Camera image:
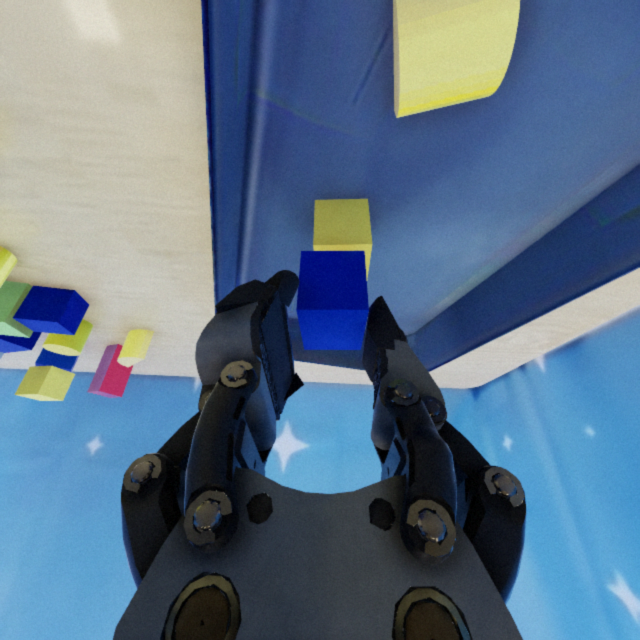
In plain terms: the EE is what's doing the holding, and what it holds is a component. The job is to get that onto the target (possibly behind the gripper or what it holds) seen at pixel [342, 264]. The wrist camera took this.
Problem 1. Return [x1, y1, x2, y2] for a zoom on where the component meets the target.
[250, 210, 410, 370]
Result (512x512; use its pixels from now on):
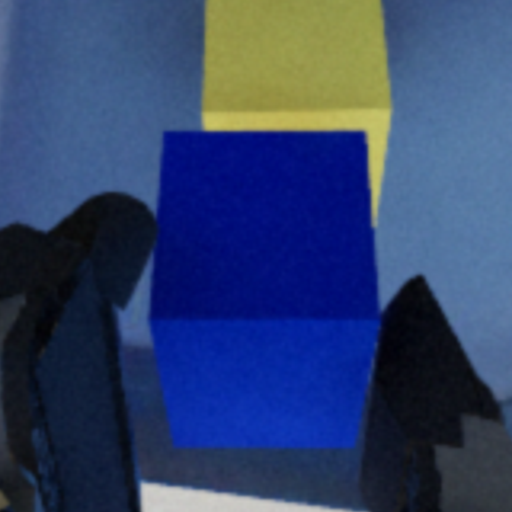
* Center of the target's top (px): [295, 175]
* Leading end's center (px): [264, 215]
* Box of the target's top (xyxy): [201, 109, 393, 230]
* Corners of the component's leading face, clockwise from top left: [163, 131], [366, 129], [345, 283], [183, 283]
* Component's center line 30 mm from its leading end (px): [263, 391]
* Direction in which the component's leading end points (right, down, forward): [0.03, -0.86, 0.51]
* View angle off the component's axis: 51°
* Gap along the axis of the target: 10.4 mm
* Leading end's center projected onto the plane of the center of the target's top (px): [264, 162]
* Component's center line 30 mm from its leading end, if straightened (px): [263, 394]
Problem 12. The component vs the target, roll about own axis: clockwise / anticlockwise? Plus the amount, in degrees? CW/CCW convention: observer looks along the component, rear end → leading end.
Clockwise, 1°
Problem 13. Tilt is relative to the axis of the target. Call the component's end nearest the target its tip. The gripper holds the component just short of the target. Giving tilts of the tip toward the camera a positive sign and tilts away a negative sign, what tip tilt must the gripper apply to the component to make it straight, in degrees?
+2°
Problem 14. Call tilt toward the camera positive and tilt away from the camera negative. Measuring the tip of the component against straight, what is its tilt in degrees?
-2°
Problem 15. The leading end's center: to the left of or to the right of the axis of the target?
Left
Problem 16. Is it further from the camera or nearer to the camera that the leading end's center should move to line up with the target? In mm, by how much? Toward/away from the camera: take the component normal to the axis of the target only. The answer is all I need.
Further, 3.3 mm
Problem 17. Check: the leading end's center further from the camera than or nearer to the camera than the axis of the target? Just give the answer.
Nearer
